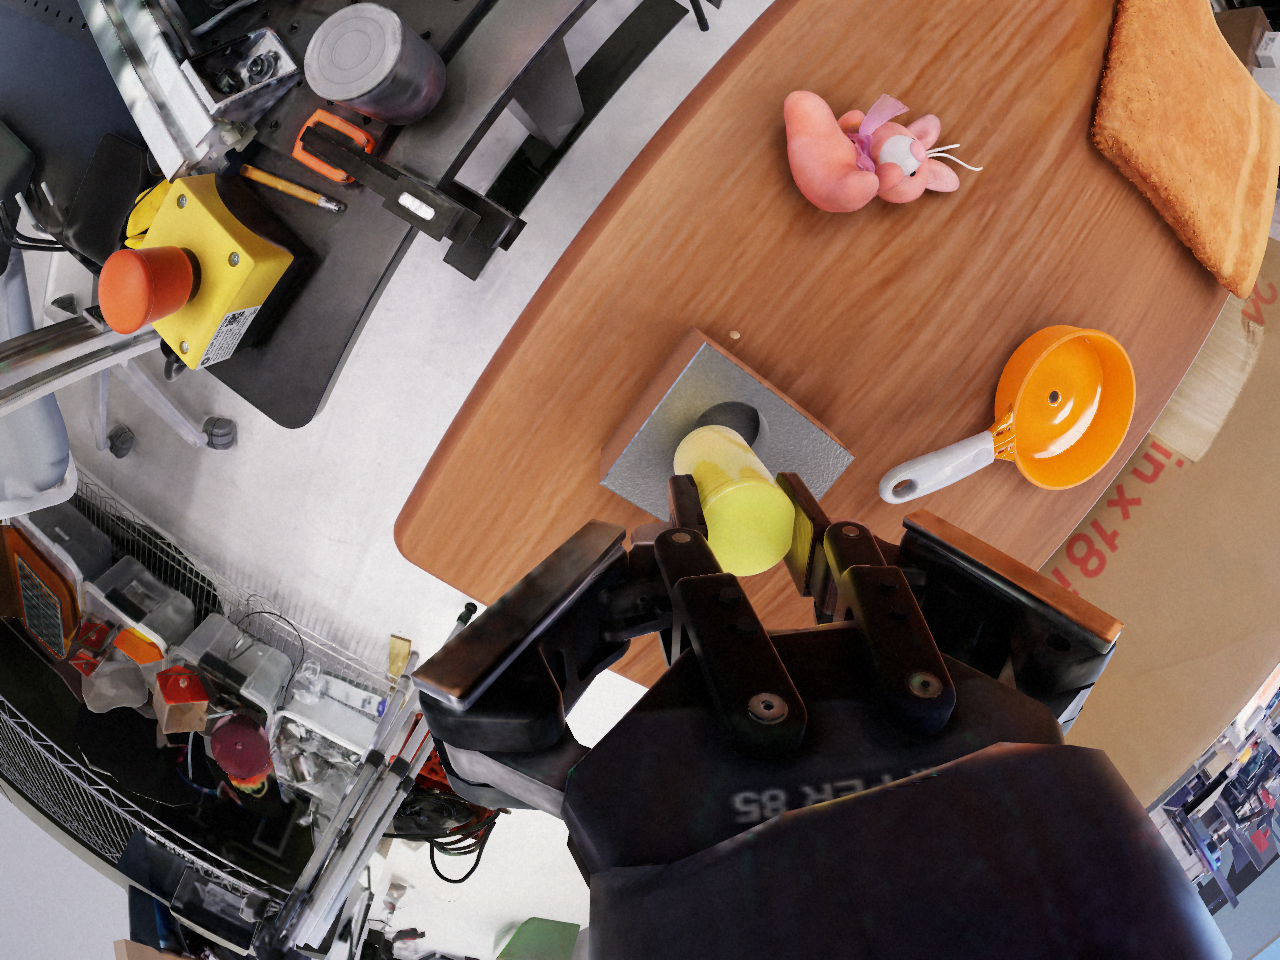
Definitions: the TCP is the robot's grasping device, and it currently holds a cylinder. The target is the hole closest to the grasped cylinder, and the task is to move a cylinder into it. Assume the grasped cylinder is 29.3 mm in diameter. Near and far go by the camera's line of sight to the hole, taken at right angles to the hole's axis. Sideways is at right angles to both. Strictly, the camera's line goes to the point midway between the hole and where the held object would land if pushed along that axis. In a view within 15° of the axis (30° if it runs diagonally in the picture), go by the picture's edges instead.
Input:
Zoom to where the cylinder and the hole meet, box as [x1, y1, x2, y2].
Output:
[560, 340, 840, 620]
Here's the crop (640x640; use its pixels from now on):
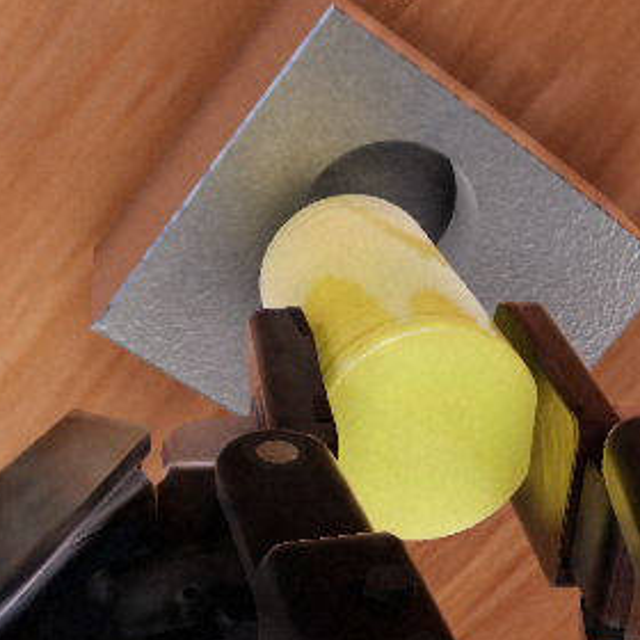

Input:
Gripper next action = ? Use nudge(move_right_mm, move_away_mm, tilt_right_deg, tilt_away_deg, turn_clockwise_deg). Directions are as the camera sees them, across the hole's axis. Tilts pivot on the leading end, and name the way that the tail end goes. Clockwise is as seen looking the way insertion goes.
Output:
nudge(9.7, -1.5, -2, 4, 0)
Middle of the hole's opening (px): (388, 230)
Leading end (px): (348, 279)
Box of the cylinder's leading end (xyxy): [259, 193, 434, 362]
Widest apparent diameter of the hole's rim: 187 px
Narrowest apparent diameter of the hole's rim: 170 px
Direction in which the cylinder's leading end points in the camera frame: [-0.04, -0.35, 0.94]
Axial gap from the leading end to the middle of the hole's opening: 7.6 mm
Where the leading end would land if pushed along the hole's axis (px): (340, 261)
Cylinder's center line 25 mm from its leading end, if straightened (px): (376, 347)
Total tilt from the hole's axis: 5°
